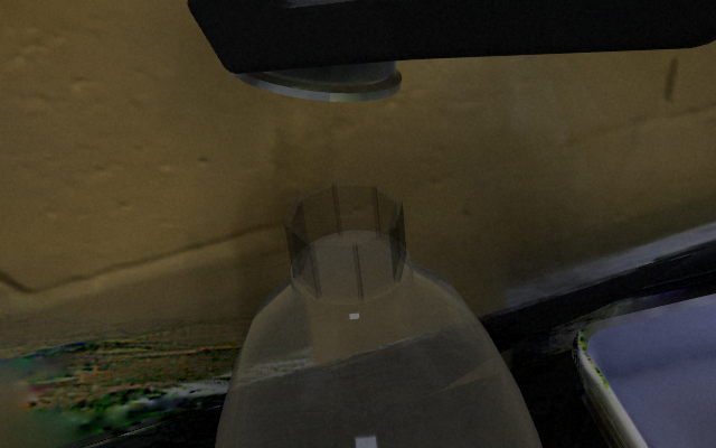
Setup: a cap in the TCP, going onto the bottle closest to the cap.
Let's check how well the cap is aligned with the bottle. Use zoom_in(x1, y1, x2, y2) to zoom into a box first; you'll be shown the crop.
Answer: zoom_in(150, 10, 520, 380)
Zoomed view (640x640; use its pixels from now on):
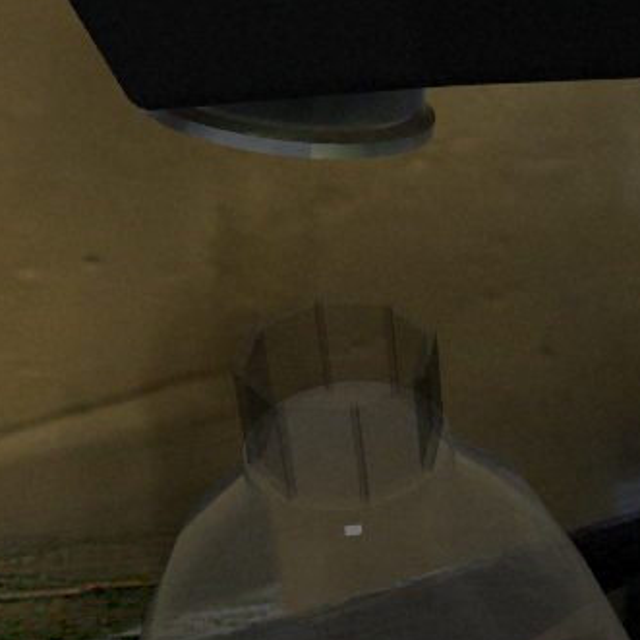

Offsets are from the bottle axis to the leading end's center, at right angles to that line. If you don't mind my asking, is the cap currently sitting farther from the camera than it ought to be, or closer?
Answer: closer

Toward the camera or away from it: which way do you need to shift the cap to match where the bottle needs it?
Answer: Away

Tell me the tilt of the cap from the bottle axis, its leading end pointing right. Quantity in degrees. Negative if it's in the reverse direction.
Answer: -13.7

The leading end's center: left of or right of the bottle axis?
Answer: Left

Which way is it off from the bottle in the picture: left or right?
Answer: Left

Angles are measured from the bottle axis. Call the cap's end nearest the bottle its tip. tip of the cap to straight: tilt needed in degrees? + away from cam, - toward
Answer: +7.8°

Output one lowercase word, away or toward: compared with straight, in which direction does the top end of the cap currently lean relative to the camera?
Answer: away
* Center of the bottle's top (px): (334, 350)
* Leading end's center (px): (284, 109)
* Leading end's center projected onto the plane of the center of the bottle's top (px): (319, 364)
